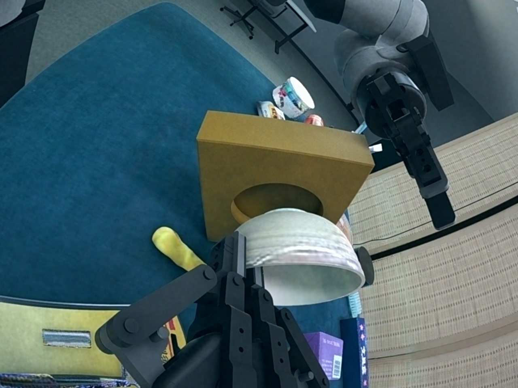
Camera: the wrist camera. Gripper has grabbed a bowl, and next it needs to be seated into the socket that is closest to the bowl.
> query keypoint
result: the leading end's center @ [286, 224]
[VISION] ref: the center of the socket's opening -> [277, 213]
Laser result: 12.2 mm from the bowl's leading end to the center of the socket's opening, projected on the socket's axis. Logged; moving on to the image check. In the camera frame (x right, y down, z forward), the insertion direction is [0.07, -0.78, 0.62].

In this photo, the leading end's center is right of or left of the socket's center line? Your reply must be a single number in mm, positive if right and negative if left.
8.2
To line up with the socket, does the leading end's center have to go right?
No
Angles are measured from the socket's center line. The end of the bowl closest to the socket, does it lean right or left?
It leans left.
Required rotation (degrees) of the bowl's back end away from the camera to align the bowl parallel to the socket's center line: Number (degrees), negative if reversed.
-1
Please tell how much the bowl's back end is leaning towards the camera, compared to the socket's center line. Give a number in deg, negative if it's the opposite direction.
-1
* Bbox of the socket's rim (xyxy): [231, 182, 323, 235]
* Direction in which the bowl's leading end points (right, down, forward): [0.04, -0.79, 0.61]
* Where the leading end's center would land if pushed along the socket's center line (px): [286, 212]
